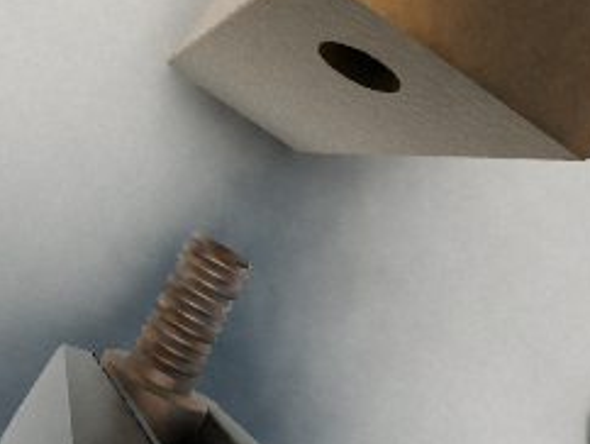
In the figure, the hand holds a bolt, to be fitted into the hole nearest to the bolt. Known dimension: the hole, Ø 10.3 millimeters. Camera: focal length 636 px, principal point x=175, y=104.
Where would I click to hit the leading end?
x=222, y=245

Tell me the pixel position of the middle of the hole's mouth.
x=358, y=67

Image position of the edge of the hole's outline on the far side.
x=350, y=80

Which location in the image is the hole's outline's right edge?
x=399, y=90

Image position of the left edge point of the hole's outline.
x=318, y=45

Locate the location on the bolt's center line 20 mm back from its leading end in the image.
x=140, y=411

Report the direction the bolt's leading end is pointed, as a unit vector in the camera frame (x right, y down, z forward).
[0.46, -0.87, 0.17]

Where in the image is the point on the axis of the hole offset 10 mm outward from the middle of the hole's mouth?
x=315, y=141

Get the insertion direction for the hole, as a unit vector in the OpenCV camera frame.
[0.53, -0.83, 0.15]

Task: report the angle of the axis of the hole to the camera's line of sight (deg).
70.2°

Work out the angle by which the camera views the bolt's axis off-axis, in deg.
89.2°

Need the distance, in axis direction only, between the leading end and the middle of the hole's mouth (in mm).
25.4 mm

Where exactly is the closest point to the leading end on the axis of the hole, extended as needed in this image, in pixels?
x=245, y=260

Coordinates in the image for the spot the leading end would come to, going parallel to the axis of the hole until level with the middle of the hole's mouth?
x=331, y=63

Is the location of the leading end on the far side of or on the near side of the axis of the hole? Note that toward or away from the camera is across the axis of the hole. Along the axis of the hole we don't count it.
Far side

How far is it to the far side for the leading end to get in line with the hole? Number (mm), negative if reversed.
-3.3

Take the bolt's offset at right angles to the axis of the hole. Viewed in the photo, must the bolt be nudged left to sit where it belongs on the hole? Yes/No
No

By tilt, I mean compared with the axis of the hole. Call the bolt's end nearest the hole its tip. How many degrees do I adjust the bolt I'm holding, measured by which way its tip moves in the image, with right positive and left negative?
4.5°
